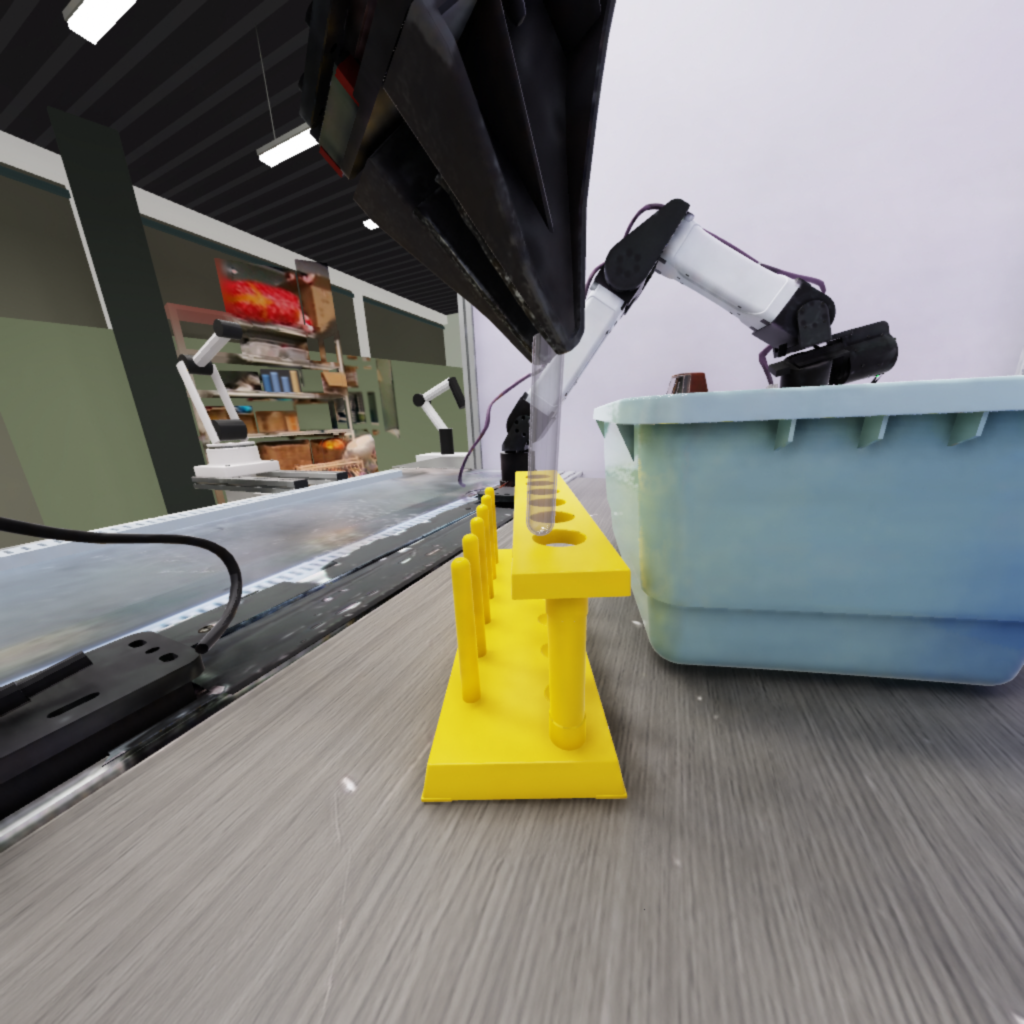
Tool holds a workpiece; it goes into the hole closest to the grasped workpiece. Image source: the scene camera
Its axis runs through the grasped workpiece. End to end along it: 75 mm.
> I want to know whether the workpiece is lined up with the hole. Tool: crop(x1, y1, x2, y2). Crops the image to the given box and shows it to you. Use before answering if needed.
crop(460, 420, 620, 580)
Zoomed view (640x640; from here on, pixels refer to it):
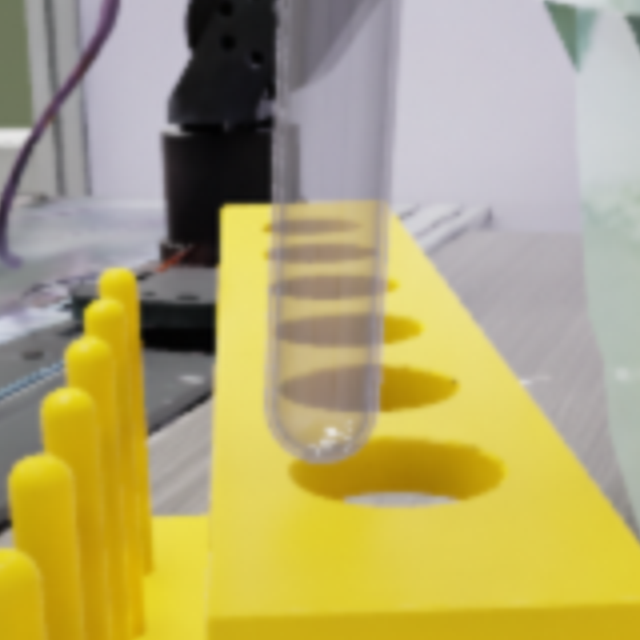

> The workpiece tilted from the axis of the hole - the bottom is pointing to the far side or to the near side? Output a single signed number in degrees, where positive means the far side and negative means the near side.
-6

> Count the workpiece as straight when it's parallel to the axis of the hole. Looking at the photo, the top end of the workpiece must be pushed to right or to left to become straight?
left

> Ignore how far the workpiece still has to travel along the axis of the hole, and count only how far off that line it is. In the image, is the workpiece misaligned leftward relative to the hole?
Yes

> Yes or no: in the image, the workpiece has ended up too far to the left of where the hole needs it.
Yes

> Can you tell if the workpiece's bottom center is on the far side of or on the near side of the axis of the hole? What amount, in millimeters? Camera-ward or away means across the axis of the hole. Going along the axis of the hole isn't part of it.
3.9 mm to the near side

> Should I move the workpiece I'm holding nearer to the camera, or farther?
I should move it farther.

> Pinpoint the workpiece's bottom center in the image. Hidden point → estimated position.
(318, 461)

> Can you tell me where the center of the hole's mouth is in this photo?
(396, 469)

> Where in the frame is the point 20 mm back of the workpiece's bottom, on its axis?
(328, 263)

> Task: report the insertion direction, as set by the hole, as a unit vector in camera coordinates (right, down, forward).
[0.04, 0.97, 0.25]

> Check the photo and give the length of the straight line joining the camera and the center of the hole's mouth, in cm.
14.9 cm

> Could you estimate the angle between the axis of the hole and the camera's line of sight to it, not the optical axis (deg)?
71

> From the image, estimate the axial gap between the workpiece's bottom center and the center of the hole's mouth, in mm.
2.2

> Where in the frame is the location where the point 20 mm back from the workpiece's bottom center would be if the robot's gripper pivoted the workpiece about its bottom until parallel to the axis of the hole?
(313, 266)

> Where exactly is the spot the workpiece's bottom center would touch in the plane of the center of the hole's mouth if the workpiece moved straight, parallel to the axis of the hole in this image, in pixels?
(319, 482)

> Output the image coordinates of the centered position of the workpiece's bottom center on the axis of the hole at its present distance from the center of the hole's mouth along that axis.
(396, 449)
